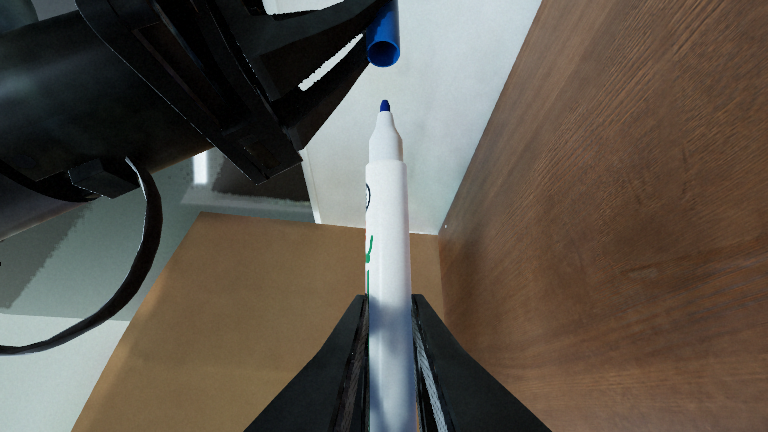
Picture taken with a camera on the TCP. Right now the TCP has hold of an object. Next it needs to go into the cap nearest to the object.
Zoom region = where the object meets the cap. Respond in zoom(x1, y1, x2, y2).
zoom(280, 0, 510, 230)
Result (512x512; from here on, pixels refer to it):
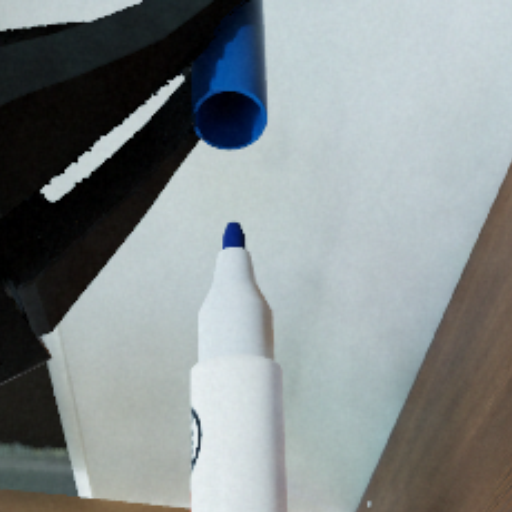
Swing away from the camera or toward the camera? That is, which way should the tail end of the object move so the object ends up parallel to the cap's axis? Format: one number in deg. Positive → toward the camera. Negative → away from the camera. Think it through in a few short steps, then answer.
If it were straight, the object would be seen about 51° from end-on
It's seen about 57° from end-on
Its tail end leans 57 - 51 = 6° away from the camera, so its leading end points toward the camera
Final answer: 6
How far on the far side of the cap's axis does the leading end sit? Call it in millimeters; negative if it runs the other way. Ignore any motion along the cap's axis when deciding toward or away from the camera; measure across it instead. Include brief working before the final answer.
Leading end at x=233, y=222, cap at x=229, y=120
Gap along the axis ≈ 30.0 mm
Pushed straight in, it lands at x=233, y=88
Its miss has a component of 32.4 px toward the camera
Scale that way ≈ 4.4 px/mm
Offset = 32.4 / 4.4 = 7.4 mm
Final answer: -7.4
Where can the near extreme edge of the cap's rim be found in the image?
x=229, y=90
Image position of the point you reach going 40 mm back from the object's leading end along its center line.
x=237, y=442
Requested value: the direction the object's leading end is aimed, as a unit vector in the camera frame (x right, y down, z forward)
[-0.02, -0.98, 0.18]
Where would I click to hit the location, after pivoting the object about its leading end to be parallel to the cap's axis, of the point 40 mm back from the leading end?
x=234, y=436
